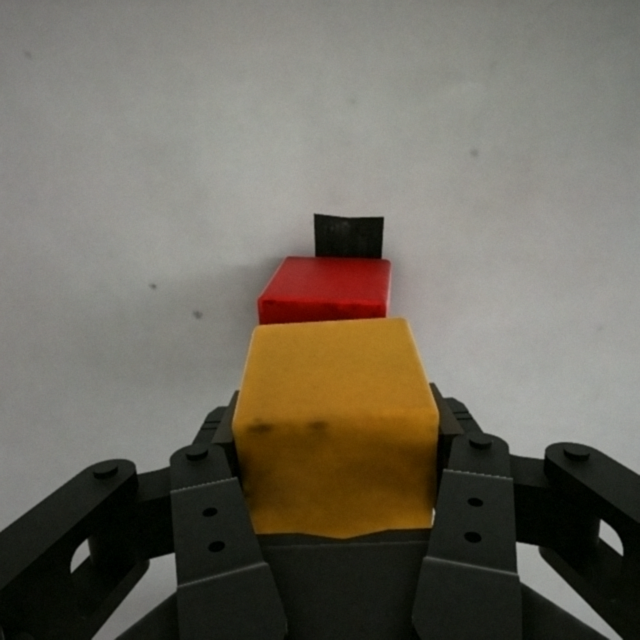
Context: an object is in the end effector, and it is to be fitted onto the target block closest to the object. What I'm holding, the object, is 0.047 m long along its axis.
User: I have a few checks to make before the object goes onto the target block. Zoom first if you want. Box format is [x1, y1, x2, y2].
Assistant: [140, 180, 530, 570]
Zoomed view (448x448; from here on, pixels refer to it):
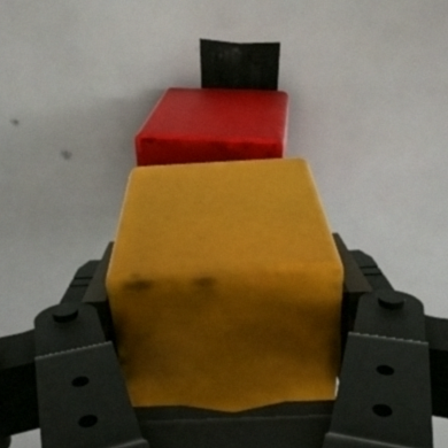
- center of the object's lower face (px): (222, 232)
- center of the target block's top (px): (207, 206)
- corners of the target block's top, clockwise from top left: (132, 137), (282, 143), (277, 270), (144, 259)
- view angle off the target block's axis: 33°
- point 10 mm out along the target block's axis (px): (202, 223)
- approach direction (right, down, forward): [0.16, -0.45, 0.88]
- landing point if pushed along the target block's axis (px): (232, 194)
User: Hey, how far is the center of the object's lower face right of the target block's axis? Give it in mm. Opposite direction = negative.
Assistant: 6.4
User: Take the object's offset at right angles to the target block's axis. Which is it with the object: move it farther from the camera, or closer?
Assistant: Move it farther from the camera, 6.9 mm.
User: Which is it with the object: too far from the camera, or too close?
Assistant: Too close to the camera, 6.9 mm.
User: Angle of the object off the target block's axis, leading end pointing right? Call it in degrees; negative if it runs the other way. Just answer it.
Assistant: -10
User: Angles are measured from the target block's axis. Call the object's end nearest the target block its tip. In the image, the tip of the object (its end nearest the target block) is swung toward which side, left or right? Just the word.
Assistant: left
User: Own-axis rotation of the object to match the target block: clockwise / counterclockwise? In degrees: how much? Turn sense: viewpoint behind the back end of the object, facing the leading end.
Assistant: clockwise, 2°
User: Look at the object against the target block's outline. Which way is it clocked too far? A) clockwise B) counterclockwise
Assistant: B
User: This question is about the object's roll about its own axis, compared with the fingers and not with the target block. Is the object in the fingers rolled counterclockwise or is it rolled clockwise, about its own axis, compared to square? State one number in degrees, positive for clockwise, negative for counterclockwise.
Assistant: -1
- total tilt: 10°
